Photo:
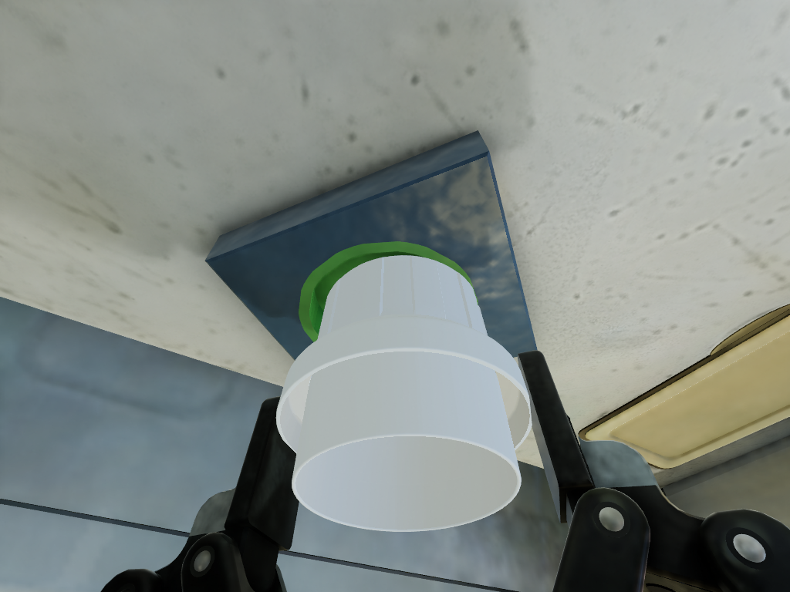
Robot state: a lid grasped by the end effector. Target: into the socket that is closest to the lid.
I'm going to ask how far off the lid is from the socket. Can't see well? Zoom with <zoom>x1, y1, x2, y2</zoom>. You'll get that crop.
<zoom>200, 100, 660, 560</zoom>
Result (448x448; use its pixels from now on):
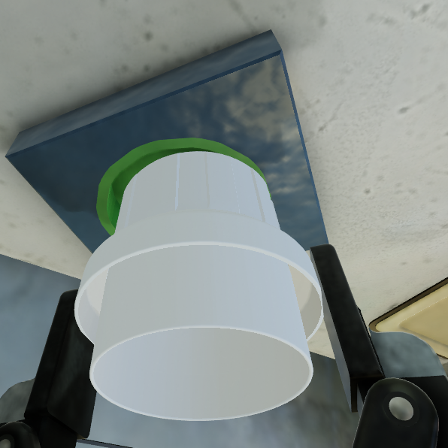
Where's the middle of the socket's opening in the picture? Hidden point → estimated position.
(184, 210)
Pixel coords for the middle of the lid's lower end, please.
(196, 210)
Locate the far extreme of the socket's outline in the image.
(186, 259)
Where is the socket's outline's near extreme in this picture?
(181, 147)
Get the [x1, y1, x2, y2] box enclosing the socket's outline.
[106, 147, 260, 259]
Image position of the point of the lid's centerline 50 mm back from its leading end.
(199, 329)
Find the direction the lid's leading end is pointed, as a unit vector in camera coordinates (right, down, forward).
[-0.01, -0.66, 0.75]
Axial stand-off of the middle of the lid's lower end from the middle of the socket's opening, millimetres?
3.1 mm
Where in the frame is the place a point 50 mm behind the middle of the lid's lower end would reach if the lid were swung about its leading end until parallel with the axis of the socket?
(202, 329)
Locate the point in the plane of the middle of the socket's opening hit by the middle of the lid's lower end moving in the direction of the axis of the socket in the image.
(196, 204)
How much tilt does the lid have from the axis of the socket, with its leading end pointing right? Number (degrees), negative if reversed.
+1
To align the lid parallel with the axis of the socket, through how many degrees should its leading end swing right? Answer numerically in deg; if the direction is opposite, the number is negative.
-1
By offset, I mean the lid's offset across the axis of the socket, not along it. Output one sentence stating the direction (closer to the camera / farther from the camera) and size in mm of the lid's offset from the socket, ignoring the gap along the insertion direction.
The lid is 3.1 mm closer to the camera.
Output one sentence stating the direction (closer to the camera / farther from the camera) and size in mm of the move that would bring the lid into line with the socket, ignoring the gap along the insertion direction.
Move it 3.1 mm farther from the camera.
